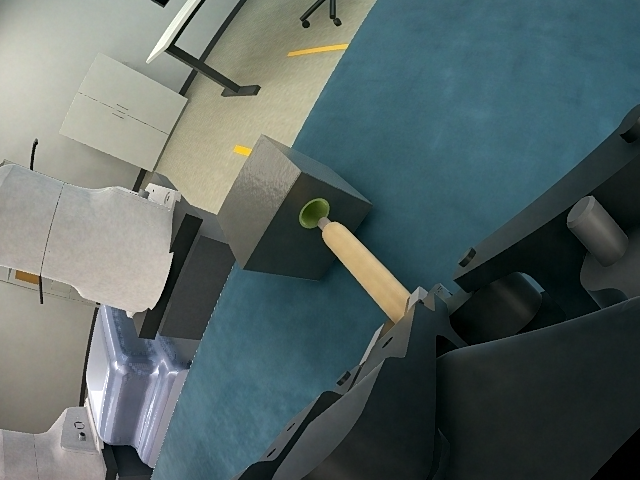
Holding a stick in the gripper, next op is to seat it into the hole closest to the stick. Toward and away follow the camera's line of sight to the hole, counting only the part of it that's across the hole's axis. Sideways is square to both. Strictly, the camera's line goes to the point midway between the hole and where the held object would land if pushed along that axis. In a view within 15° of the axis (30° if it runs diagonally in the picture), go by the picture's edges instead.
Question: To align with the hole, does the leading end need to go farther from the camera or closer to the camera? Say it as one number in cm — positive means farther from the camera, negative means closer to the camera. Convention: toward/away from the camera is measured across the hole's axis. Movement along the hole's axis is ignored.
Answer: -0.2
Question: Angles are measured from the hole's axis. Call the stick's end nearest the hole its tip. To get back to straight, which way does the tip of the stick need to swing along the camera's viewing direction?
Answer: Away from the camera
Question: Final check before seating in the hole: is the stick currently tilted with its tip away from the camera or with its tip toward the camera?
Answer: It is tilted with its tip 4° toward the camera.
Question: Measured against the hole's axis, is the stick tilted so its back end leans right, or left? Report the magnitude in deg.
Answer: right, 1 deg
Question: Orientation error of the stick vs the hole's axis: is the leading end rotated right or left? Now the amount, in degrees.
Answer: left, 1 deg
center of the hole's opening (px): x=314, y=213
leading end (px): x=321, y=220
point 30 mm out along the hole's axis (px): x=346, y=249
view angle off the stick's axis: 52 deg
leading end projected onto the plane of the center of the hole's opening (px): x=317, y=215
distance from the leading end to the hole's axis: 0.2 cm
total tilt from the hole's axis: 4 deg
